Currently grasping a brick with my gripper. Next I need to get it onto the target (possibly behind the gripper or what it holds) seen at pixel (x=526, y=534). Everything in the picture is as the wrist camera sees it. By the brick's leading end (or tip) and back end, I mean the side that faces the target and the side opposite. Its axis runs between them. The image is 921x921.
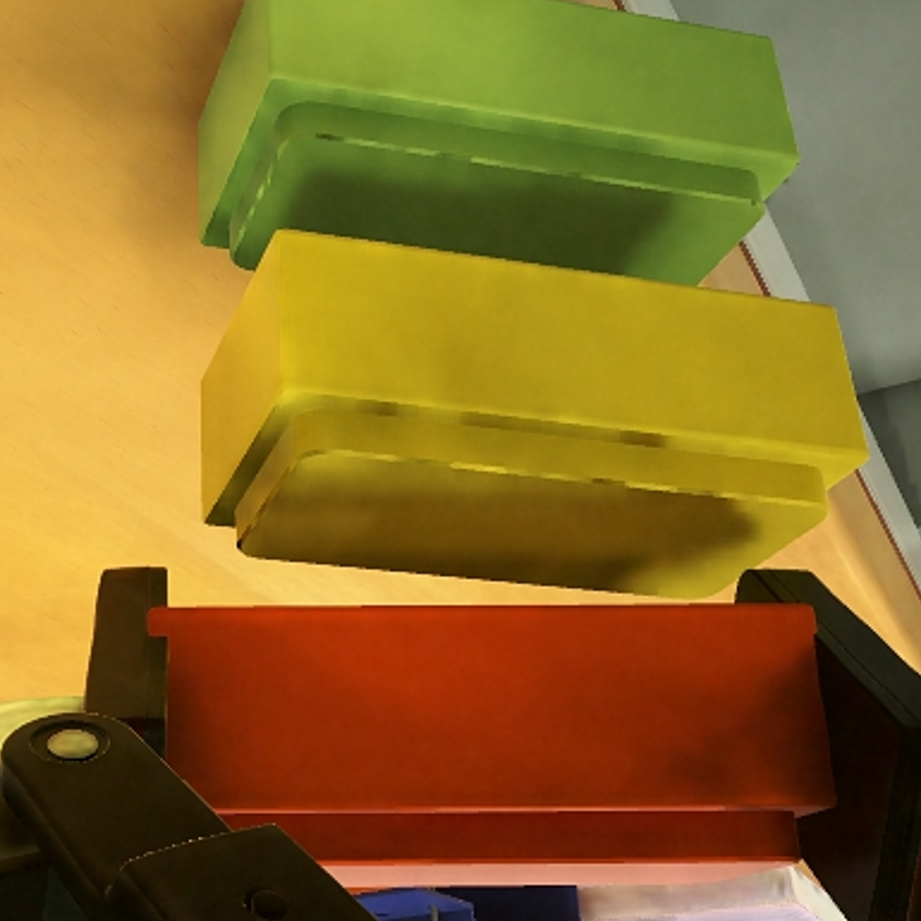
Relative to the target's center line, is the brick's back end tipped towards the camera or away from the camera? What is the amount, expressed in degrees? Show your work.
Leading end at [450, 642]
20 mm back along its center line: [464, 836]
If it were straight, that would be at [466, 832]
The difference has a component of 6.1 px away from the camera
At about 2.39 px/mm, that's 6.1 / 2.39 = 2.6 mm
Its back end leans asin(2.6 / 20) = 7° that way, so its leading end points towards the camera
Answer: 7 deg away

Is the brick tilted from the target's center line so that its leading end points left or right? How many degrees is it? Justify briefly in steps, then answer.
Leading end at [450, 642]
20 mm back along its center line: [464, 836]
If it were straight, that would be at [466, 832]
The difference has a component of 3.5 px left
At about 10.17 px/mm, that's 3.5 / 10.17 = 0.3 mm
Its back end leans asin(0.3 / 20) = 1° that way, so its leading end points right
Answer: 1 deg right

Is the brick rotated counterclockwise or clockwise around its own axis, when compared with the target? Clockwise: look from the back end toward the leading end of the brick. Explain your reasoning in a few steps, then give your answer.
Across its leading end, its midline runs from [146, 643] to [752, 640]
Matched to the target, that would run from [154, 628] to [722, 654]
So it's rolled about 12° counterclockwise
Answer: counterclockwise

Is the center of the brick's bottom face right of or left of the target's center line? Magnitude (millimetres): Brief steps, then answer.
Leading end at [450, 642], target at [526, 534]
Gap along the axis ≈ 11.4 mm
Pushed straight on, it lands at [441, 543]
Its miss has a component of 85.0 px left
Scale that way ≈ 9.48 px/mm
Offset = 85.0 / 9.48 = 9.0 mm
Answer: 9.0 mm left

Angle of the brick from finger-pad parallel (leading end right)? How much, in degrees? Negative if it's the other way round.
-1

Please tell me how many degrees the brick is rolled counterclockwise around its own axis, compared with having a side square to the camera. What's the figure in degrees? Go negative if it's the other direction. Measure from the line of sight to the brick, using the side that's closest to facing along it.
-12

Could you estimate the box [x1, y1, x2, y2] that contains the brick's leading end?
[146, 601, 815, 675]

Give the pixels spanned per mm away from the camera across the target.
3.8

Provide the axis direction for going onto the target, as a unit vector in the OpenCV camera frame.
[0.00, -0.89, 0.45]

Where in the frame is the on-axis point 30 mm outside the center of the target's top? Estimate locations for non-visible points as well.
[558, 812]
